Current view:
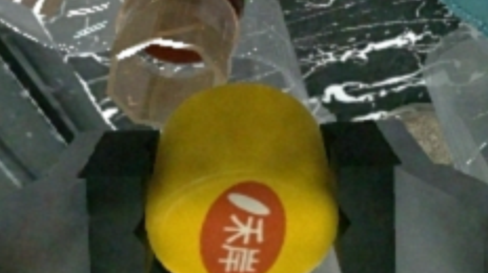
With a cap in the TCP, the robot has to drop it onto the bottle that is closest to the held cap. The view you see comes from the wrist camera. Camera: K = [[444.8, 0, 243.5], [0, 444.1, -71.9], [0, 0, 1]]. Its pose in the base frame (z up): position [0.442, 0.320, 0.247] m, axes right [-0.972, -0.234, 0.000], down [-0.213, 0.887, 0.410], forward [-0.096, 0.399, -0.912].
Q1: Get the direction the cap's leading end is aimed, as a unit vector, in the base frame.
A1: [0.00, 0.08, -1.00]
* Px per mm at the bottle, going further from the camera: 3.7

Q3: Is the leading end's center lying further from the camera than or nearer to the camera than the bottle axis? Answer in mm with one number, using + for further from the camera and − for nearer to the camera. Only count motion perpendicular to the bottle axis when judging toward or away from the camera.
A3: 3.2

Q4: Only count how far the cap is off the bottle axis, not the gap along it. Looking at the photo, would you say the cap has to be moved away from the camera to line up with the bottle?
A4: No
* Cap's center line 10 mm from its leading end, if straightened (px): [240, 199]
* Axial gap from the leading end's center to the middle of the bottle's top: 10.9 mm
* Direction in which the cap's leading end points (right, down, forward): [-0.02, -0.34, 0.94]
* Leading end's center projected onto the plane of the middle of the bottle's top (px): [241, 104]
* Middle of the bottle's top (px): [166, 86]
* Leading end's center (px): [241, 148]

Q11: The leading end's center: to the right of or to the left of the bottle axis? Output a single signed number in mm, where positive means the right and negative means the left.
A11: 16.2

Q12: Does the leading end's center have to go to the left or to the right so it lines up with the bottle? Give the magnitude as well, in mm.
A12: Left, 16.2 mm

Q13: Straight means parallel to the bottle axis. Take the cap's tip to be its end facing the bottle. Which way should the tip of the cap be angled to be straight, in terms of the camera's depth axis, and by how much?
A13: Toward the camera, 4.7°

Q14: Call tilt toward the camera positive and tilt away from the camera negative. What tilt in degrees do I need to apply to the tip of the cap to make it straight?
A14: +4.7°
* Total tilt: 4.8°
